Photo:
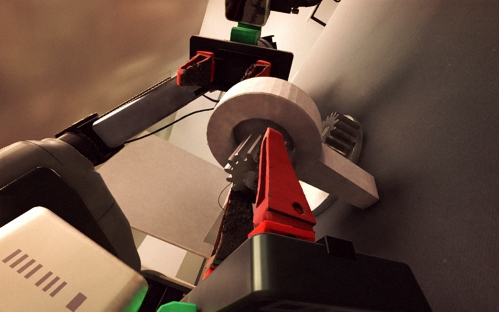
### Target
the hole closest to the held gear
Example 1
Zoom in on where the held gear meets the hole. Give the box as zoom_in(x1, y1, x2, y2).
zoom_in(180, 90, 330, 240)
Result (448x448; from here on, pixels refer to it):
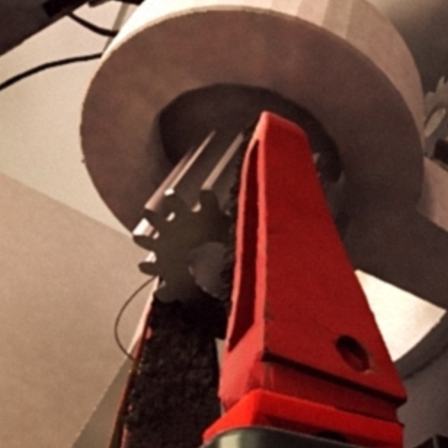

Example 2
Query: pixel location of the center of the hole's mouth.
x=241, y=171

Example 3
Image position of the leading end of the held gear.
x=262, y=203

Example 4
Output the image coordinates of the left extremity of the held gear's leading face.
x=181, y=169

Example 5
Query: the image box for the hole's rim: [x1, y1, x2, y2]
[144, 82, 343, 243]

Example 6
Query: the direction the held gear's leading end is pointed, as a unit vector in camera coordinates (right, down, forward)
[0.38, -0.56, 0.74]

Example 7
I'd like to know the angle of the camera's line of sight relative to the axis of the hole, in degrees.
40 degrees

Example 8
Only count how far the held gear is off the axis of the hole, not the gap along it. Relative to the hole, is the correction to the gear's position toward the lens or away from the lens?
Toward the lens

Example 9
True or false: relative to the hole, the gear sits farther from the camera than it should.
True

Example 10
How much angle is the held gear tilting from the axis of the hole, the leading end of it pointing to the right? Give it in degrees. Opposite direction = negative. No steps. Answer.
9

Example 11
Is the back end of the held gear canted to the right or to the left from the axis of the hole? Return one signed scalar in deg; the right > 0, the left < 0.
-9

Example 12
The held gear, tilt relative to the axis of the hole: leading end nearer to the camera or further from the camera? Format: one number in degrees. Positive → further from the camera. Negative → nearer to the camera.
2

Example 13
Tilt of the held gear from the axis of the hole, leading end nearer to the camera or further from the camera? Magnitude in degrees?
further, 2 degrees

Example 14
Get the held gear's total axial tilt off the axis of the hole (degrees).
9 degrees
